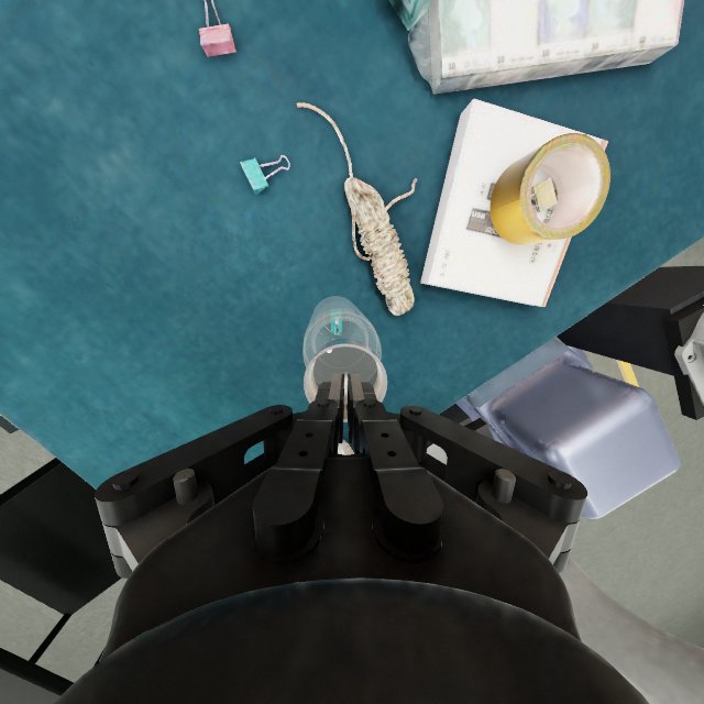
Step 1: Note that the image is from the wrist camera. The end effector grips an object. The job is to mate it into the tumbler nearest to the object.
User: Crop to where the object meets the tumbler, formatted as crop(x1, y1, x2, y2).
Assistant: crop(280, 300, 410, 430)
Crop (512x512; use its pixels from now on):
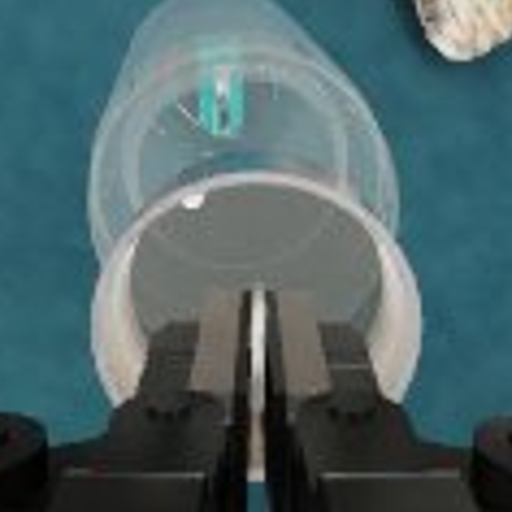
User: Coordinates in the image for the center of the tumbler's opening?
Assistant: [246, 216]
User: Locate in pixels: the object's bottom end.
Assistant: [256, 284]
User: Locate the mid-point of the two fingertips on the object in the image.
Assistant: [258, 371]
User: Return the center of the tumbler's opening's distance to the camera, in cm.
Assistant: 21.1 cm
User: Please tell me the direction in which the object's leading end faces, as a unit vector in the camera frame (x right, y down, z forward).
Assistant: [-0.03, -0.26, 0.96]
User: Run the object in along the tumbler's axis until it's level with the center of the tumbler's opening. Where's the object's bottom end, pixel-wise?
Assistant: [246, 233]
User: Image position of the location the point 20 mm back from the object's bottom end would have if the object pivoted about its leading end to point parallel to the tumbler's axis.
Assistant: [265, 328]
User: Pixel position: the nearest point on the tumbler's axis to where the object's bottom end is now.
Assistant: [256, 265]
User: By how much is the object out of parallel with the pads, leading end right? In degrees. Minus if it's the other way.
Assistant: 0
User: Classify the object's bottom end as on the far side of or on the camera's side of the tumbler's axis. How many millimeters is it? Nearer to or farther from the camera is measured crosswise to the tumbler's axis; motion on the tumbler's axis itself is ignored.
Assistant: 3.5 mm to the far side
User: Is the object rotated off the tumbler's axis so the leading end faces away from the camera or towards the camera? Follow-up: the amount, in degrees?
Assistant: 1° away
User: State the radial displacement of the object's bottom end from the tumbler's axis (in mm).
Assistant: 3.5
